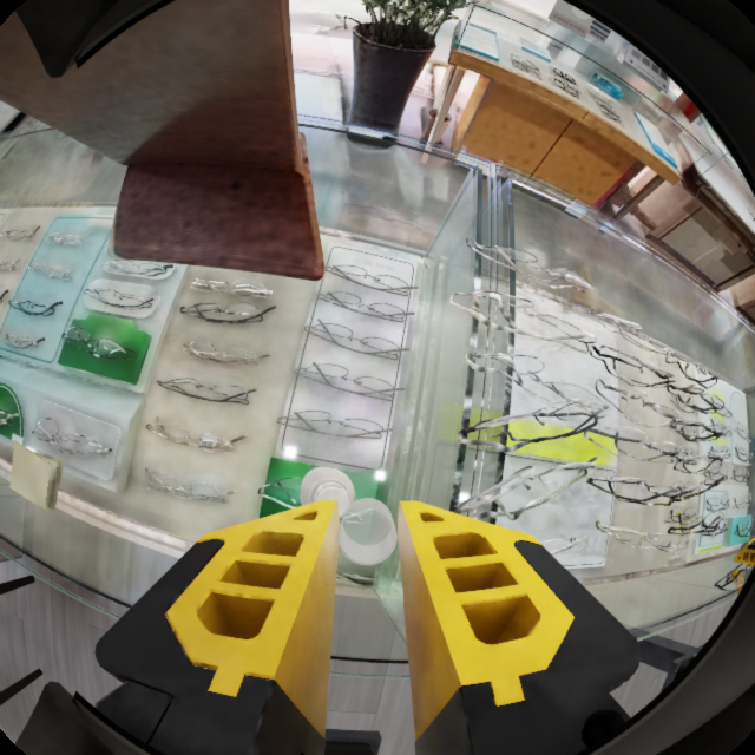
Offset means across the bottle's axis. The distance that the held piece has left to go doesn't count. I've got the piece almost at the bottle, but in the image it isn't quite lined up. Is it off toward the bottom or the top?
bottom
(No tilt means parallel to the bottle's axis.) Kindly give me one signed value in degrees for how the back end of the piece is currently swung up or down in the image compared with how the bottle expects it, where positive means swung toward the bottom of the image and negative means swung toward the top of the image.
+2°
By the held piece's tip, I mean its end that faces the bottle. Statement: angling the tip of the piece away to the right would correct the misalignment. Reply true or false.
false
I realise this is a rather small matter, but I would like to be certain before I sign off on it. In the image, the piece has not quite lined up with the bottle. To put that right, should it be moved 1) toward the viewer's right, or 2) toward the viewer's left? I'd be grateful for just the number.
2
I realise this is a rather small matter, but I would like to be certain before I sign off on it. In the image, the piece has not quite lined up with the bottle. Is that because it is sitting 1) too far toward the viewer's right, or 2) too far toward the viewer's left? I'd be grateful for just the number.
1
